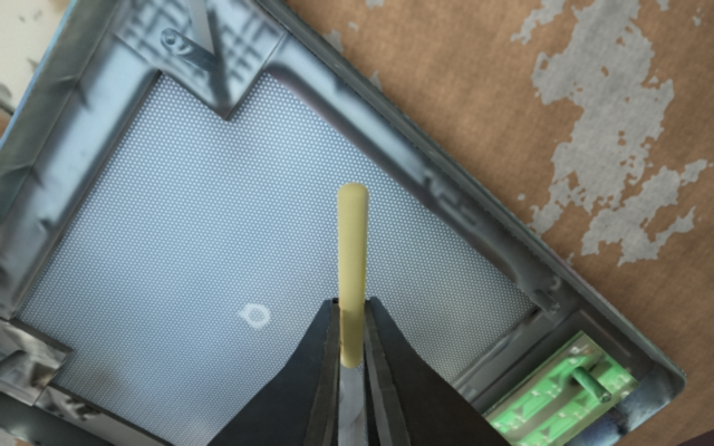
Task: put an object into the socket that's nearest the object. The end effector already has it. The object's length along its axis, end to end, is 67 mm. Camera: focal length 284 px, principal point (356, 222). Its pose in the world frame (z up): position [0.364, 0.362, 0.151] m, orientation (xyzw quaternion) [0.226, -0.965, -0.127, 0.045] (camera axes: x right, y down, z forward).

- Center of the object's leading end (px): (350, 361)
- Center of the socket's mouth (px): (329, 391)
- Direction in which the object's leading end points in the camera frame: [-0.02, 0.88, 0.48]
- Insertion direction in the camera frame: [-0.02, 0.87, 0.49]
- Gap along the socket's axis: 19.5 mm
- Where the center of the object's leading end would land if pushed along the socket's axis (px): (350, 392)

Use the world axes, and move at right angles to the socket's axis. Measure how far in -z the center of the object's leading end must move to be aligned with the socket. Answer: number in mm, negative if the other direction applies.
0.8

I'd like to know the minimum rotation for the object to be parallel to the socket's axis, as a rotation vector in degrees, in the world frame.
[-1, 0, 0]

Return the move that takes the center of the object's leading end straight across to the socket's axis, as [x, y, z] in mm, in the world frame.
[7.7, 3.5, -0.8]

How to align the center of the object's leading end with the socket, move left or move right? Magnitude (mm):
Left, 8.4 mm

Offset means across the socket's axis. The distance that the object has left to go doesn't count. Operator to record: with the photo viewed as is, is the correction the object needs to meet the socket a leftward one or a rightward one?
Leftward

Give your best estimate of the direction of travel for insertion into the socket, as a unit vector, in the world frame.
[-0.42, 0.87, -0.24]

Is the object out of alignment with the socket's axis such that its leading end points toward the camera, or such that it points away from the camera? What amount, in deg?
Toward, 1°

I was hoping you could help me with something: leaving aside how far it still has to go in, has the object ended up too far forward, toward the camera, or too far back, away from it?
forward
